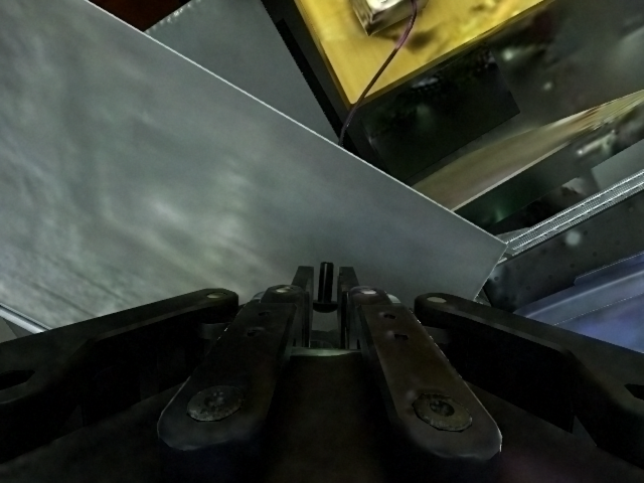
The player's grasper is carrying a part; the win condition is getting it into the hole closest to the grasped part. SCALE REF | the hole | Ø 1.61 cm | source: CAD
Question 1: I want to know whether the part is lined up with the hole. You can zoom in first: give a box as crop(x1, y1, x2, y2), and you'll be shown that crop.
crop(250, 230, 410, 390)
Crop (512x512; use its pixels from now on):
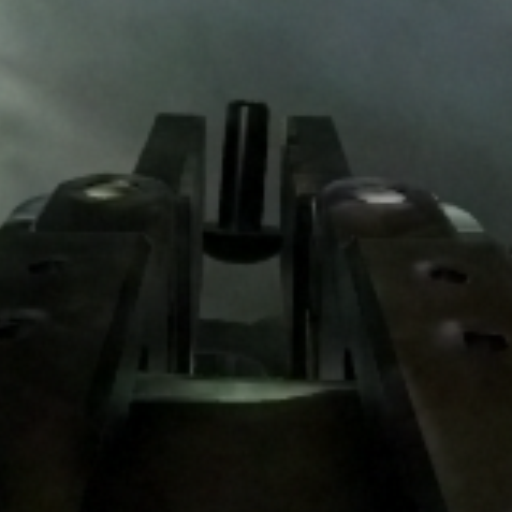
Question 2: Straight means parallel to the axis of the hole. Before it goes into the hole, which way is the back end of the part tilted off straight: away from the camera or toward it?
The back end is tilted 10° away from the camera.
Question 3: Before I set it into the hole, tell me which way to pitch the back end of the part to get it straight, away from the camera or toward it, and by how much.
Toward the camera by 10°
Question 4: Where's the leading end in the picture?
(237, 260)
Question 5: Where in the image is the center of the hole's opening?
(211, 378)
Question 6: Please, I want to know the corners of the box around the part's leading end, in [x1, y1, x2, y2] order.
[195, 253, 279, 268]
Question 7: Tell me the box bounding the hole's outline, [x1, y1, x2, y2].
[152, 352, 269, 407]
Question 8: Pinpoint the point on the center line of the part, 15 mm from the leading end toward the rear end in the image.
(244, 149)
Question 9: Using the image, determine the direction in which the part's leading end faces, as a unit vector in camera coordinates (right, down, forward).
[-0.07, 1.00, -0.06]
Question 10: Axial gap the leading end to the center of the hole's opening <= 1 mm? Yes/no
no
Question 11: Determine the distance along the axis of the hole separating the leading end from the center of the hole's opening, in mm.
16.9 mm
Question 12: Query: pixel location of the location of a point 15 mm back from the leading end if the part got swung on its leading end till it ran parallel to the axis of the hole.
(245, 152)
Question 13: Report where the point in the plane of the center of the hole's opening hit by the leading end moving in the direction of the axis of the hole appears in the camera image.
(228, 379)
